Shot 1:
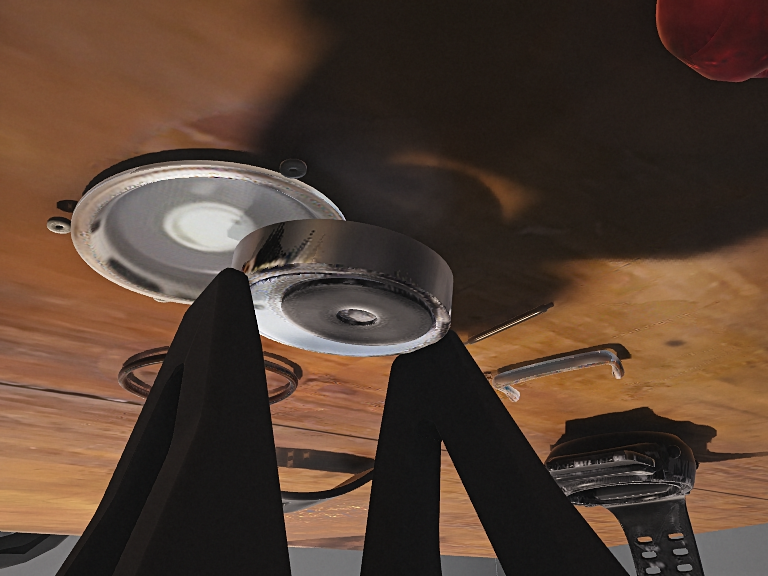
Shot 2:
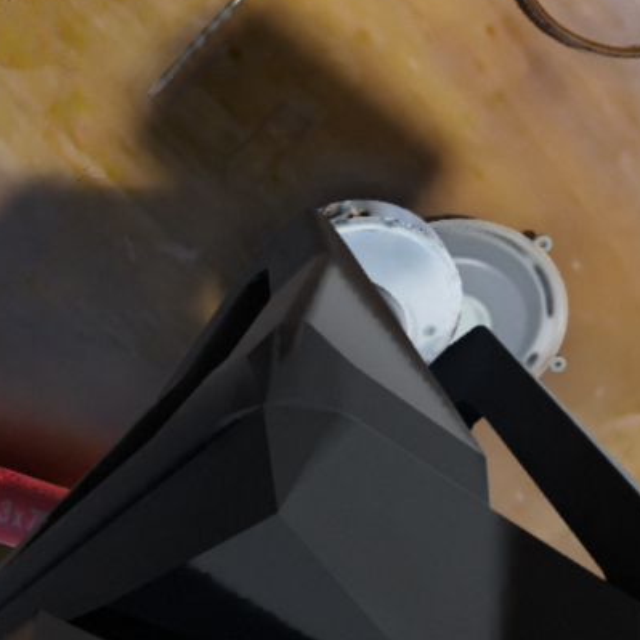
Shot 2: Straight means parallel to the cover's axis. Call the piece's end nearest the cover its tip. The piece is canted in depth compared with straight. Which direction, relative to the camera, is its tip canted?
Toward the camera
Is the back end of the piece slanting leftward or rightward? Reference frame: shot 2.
It slants rightward.
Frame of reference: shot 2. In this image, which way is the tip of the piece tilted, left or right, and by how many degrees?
Left, 7 degrees
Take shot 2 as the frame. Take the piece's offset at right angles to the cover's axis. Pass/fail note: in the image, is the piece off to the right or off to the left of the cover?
Off to the left
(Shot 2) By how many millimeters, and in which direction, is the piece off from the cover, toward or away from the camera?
12.8 mm toward the camera
